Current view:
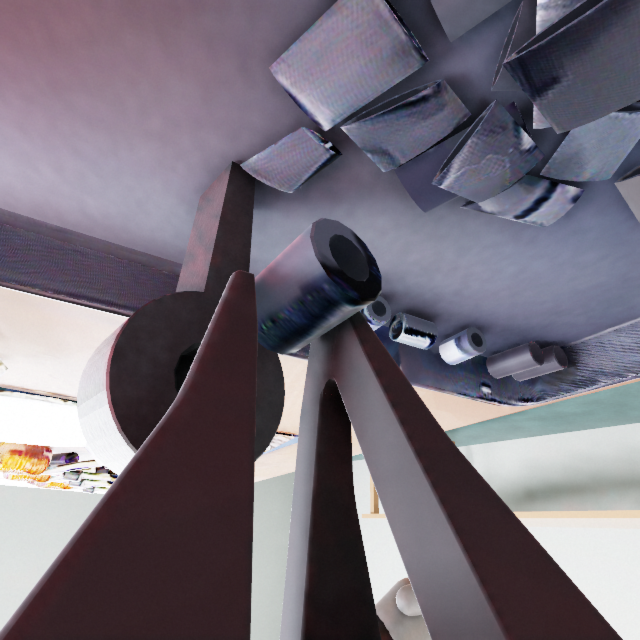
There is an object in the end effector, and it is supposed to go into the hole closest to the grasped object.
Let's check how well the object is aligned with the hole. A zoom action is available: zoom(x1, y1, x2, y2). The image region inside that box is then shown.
zoom(100, 160, 440, 500)
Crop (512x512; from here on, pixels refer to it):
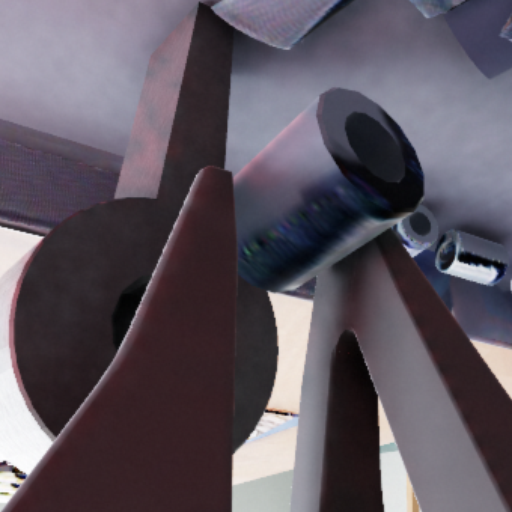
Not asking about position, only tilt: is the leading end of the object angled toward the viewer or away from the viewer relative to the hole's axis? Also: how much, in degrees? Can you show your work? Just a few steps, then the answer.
If it were straight, the object would be seen about 43° from end-on
It's seen about 47° from end-on
Its back end leans 47 - 43 = 4° away from the viewer, so its leading end points toward the viewer
=> 4 deg toward
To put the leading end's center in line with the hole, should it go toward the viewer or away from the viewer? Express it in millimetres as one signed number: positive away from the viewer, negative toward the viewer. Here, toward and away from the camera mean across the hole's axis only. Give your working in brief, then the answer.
Leading end at (260, 237), hole at (167, 329)
Gap along the axis ≈ 31.1 mm
Pushed straight in, it lands at (148, 298)
Its miss has a component of 2.9 px toward the viewer
Scale that way ≈ 5.41 px/mm
Offset = 2.9 / 5.41 = 0.5 mm
=> 0.5
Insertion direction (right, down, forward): [-0.68, 0.32, 0.66]
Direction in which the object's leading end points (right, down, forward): [-0.64, 0.46, 0.62]
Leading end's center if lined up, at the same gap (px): (283, 278)
